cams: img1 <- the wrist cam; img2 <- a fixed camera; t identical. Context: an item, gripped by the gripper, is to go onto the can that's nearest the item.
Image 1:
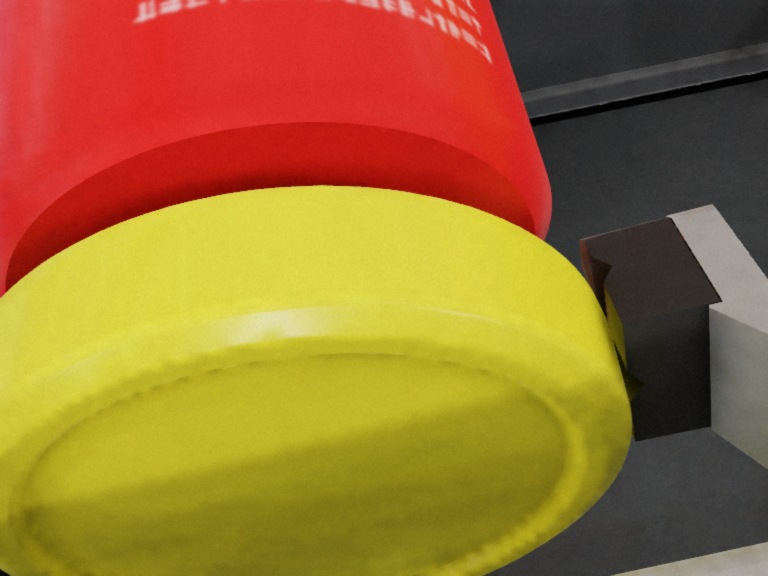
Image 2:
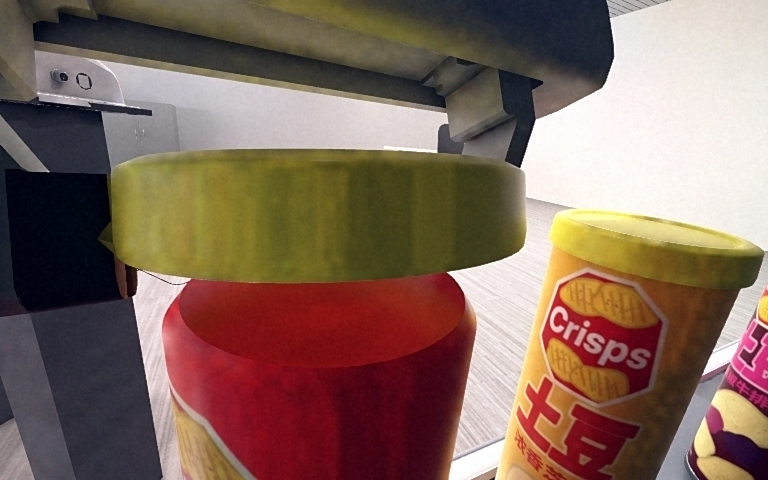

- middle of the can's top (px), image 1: [284, 296]
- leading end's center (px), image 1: [300, 408]
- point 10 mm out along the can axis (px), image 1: [294, 371]
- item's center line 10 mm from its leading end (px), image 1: [307, 486]
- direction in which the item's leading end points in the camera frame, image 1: [-0.14, -0.77, 0.62]
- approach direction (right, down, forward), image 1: [-0.17, -0.85, 0.50]
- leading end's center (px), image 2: [338, 232]
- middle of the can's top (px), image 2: [332, 279]
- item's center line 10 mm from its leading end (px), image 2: [337, 184]
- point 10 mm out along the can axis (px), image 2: [334, 238]
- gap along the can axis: 12.7 mm
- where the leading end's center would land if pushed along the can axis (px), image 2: [336, 287]
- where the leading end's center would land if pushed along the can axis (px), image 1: [287, 314]
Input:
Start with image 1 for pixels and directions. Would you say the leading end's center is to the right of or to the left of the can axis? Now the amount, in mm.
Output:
right, 0.2 mm
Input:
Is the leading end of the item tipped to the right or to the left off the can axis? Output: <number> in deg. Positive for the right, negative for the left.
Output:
2
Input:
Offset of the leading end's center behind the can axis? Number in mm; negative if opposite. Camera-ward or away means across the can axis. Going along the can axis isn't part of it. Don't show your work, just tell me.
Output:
4.4
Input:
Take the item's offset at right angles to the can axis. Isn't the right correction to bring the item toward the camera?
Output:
Yes
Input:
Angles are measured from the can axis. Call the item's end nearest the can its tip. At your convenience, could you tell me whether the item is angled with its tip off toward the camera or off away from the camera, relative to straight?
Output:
Away
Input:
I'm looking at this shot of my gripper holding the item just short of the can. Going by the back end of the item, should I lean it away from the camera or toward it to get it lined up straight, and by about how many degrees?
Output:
Away from the camera, 9°
